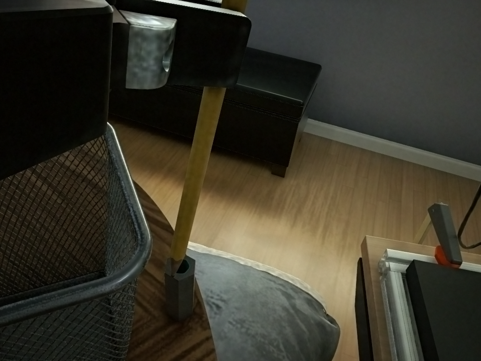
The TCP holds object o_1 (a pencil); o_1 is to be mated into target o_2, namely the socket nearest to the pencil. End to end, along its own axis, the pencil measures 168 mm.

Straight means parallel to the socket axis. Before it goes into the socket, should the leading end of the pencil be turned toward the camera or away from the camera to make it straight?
away
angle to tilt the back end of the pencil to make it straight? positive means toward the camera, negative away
+5°
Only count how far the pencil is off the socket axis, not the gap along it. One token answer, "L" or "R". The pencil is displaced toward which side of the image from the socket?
L
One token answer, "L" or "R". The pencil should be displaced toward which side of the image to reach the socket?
R
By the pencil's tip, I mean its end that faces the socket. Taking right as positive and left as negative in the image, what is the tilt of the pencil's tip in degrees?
-9°
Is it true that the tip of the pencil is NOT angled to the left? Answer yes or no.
no
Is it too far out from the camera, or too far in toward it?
Too far in toward the camera, 7.3 mm.
